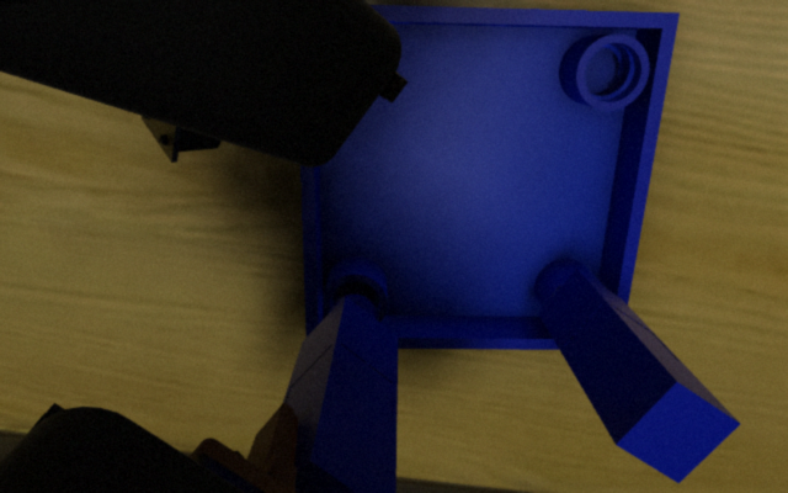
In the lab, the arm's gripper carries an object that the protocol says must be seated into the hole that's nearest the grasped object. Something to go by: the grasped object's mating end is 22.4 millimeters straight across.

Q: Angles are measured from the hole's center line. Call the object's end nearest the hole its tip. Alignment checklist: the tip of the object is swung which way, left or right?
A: right

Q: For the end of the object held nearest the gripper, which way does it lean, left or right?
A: left

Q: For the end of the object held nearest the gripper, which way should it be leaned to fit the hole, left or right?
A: right
